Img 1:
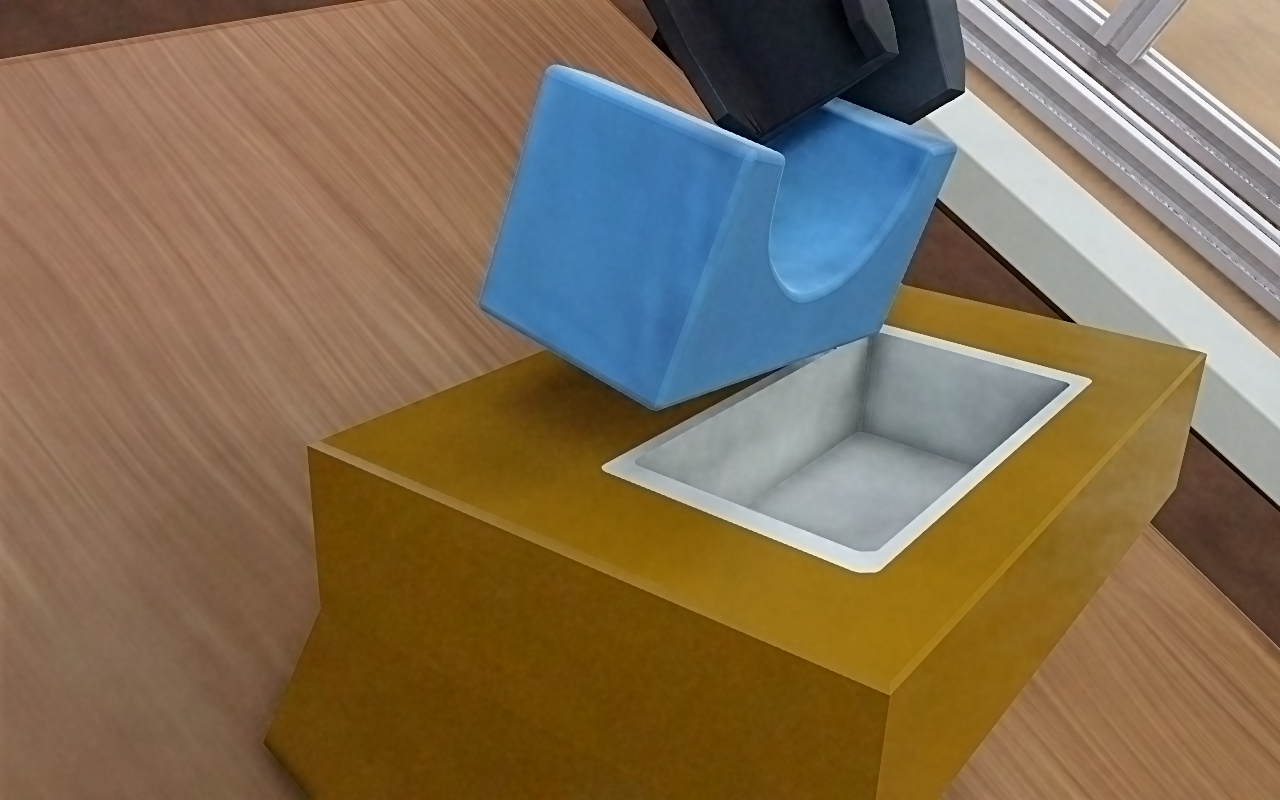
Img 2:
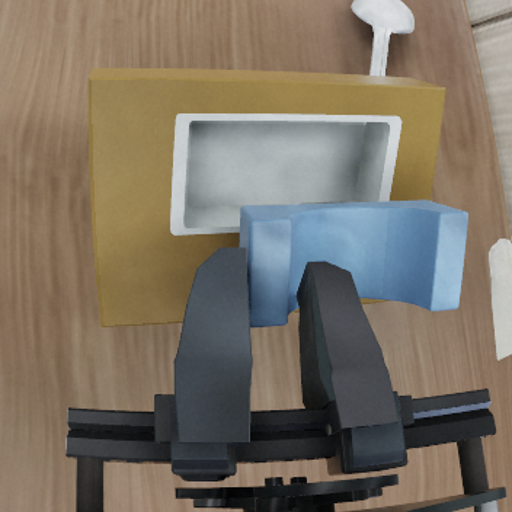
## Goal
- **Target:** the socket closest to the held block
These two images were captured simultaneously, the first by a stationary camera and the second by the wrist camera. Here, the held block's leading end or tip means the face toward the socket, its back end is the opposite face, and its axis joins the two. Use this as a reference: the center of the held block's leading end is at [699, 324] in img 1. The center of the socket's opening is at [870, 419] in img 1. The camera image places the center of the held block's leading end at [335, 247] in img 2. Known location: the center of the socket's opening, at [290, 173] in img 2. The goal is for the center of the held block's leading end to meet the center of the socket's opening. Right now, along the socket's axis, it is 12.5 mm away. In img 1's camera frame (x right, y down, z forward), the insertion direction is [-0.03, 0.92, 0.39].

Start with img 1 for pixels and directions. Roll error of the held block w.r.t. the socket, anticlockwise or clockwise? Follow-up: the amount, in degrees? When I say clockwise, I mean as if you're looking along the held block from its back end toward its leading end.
1° anticlockwise

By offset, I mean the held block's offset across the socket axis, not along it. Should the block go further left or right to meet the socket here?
right

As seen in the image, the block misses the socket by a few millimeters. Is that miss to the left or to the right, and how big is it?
To the left, 24.6 mm
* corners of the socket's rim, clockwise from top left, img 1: [624, 465], [869, 330], [1074, 381], [871, 555]
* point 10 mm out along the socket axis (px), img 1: [878, 352]
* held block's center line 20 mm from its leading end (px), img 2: [354, 263]
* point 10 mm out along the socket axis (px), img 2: [300, 183]
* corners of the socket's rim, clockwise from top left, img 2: [185, 120], [390, 122], [378, 218], [183, 228]
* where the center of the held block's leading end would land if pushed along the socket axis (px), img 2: [321, 232]
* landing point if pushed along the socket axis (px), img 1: [694, 407]

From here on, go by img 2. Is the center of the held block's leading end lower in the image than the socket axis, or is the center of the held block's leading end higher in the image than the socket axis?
lower

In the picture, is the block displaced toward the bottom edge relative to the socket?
Yes
